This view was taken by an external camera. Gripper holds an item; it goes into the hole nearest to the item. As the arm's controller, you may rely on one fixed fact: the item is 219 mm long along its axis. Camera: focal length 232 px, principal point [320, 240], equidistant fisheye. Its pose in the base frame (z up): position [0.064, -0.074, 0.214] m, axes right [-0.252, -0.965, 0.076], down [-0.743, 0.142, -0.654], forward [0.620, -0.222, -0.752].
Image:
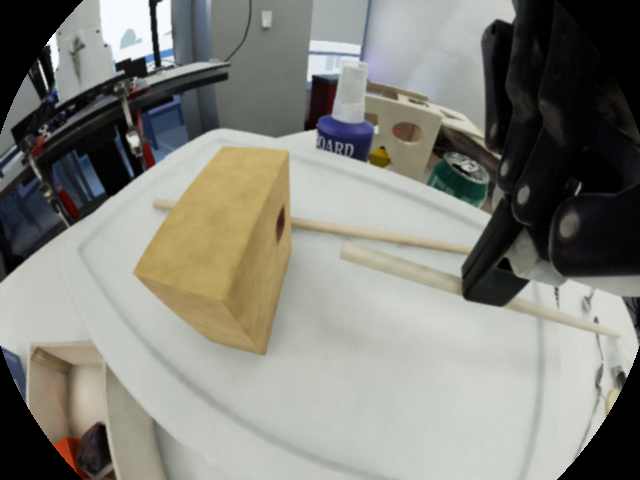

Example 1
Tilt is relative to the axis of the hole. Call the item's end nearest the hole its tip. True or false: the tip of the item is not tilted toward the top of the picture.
False
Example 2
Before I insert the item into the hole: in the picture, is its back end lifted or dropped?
Dropped
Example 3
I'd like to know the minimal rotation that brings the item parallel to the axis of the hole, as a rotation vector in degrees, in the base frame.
[0, 0, 11]
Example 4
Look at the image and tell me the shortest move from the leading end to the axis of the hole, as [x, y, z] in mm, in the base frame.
[0.2, -0.1, 7.7]
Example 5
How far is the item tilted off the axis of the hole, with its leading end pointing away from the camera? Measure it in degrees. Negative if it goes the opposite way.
+7
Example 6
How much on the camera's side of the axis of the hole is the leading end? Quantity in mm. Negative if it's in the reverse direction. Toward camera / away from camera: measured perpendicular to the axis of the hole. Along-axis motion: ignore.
-5.6
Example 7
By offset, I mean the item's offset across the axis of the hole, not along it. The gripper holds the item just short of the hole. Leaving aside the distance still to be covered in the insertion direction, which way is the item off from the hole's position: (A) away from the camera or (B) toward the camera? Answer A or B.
A
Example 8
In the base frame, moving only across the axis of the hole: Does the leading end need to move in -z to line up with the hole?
no
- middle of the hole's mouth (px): [280, 224]
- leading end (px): [342, 249]
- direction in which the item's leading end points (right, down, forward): [-0.94, -0.30, 0.16]
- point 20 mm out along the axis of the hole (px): [338, 233]
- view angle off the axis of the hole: 78°
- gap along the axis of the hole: 22.3 mm
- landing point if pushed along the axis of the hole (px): [281, 239]
